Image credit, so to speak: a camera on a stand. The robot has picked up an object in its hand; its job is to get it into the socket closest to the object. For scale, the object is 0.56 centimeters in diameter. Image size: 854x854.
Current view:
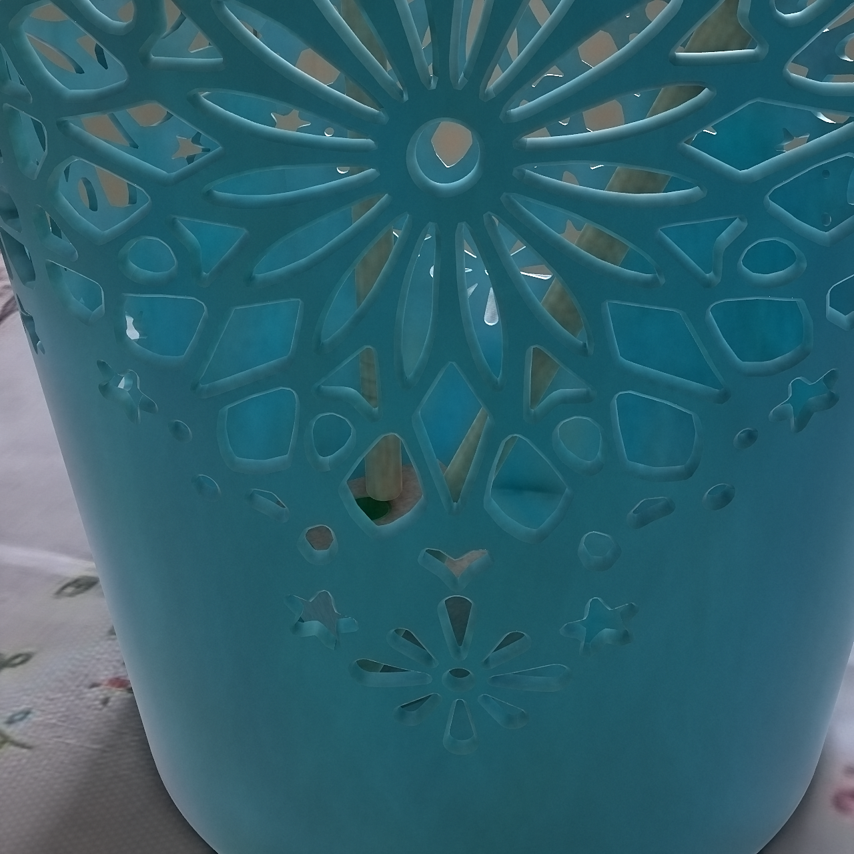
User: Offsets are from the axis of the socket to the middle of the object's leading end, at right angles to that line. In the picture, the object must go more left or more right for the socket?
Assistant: More left
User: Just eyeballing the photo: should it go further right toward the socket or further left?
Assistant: It should go further left.
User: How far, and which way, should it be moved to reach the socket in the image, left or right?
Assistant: 3 mm left
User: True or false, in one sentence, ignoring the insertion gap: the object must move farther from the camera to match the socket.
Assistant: False, it must not move farther from the camera.
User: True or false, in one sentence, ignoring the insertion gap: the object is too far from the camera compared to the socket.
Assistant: True, it is too far from the camera.
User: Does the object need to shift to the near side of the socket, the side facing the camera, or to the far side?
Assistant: near
